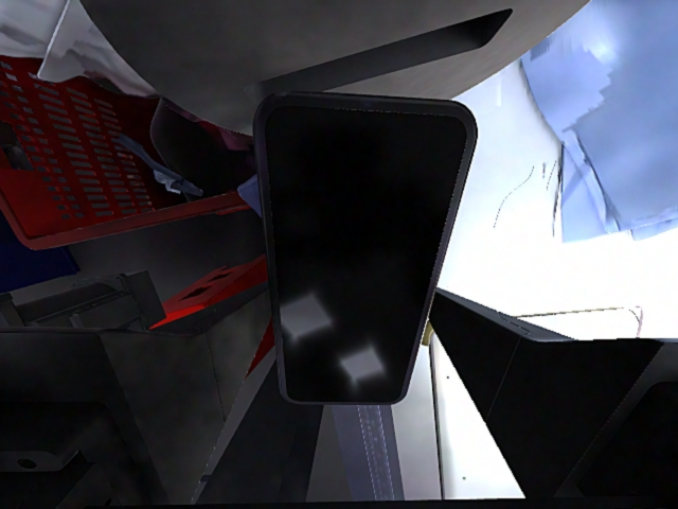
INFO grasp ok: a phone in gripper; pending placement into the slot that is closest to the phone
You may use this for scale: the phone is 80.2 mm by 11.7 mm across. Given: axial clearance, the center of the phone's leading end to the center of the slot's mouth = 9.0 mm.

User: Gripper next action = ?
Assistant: Swing the phone's rear end 15° to the right and 7° nearer to the camera, pivoting on its leading end. Roll it 6° anticlockwise, as seen from its rear end. Then push it straight in.

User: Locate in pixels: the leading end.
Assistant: (368, 98)

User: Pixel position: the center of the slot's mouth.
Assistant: (365, 66)

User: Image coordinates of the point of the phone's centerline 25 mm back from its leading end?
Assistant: (361, 175)

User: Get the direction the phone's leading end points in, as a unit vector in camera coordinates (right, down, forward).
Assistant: [0.05, -0.92, -0.39]

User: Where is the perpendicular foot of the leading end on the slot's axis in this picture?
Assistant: (368, 97)
